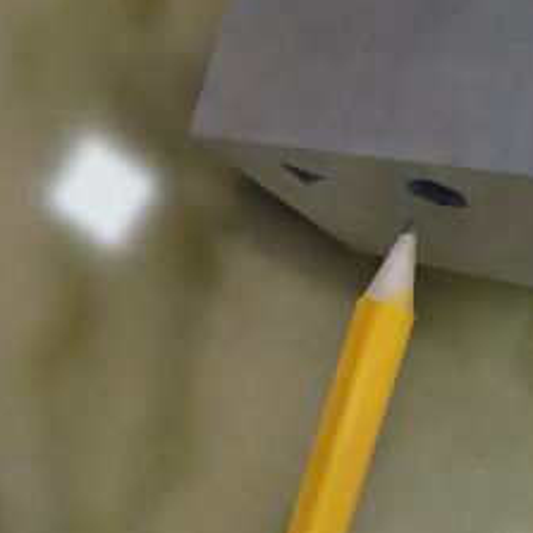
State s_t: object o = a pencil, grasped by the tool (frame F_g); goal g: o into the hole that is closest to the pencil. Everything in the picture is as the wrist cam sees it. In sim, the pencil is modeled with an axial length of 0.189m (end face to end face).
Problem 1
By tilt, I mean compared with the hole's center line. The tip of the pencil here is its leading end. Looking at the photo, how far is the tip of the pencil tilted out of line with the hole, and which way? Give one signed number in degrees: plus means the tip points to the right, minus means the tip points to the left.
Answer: -2°
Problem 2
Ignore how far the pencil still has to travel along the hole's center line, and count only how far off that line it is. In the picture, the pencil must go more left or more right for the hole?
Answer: More right
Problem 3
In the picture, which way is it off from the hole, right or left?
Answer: left
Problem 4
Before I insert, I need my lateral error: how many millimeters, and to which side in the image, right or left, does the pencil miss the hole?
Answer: 1.6 mm, left
